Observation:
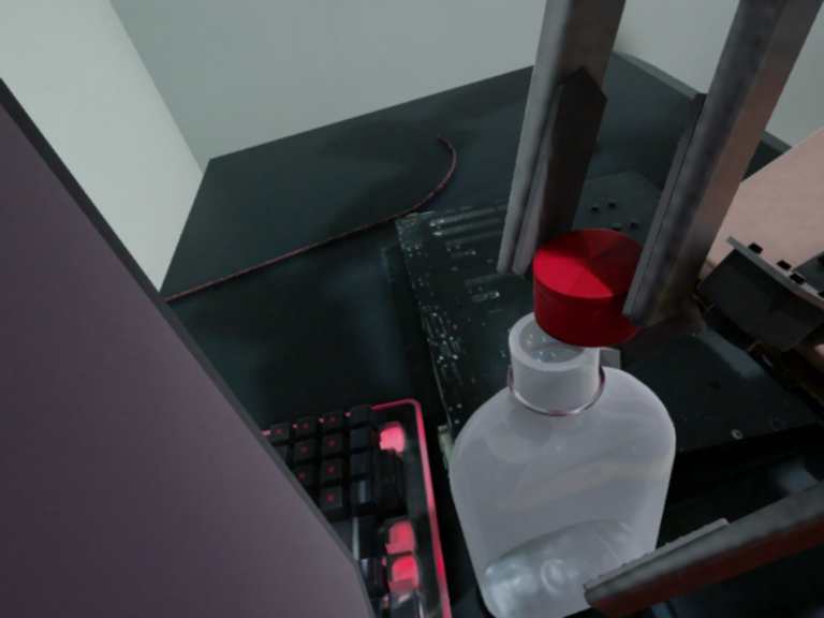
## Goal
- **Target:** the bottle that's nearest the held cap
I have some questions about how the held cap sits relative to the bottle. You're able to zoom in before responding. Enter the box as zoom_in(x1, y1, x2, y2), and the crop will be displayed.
zoom_in(460, 210, 720, 470)
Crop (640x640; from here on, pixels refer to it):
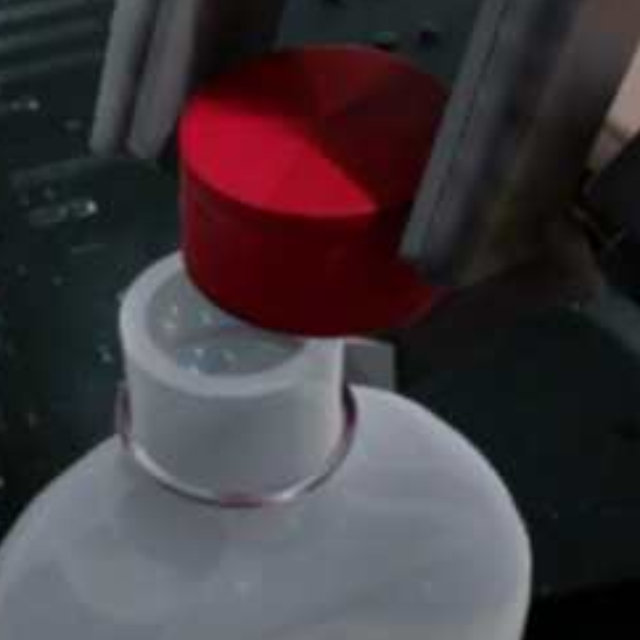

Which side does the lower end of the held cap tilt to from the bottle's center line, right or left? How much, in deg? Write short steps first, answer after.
Lower end at (315, 242)
10 mm back along its center line: (317, 176)
If it were straight, that would be at (316, 176)
The difference has a component of 1.5 px right
At about 9.52 px/mm, that's 1.5 / 9.52 = 0.2 mm
Its top leans asin(0.2 / 10) = 1° that way, so its lower end points left
So: Left, 1°

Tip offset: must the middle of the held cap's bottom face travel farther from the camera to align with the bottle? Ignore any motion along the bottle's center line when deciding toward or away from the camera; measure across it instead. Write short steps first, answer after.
Lower end at (315, 242), bottle at (228, 314)
Gap along the axis ≈ 3.3 mm
Pushed straight on, it lands at (315, 262)
Its miss has a component of 51.8 px farther from the camera
Scale that way ≈ 6.02 px/mm
Offset = 51.8 / 6.02 = 8.6 mm
So: No
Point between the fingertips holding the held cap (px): (310, 192)
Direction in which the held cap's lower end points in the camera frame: [0.21, 0.73, 0.66]
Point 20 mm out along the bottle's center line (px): (221, 183)
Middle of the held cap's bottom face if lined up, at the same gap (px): (227, 294)
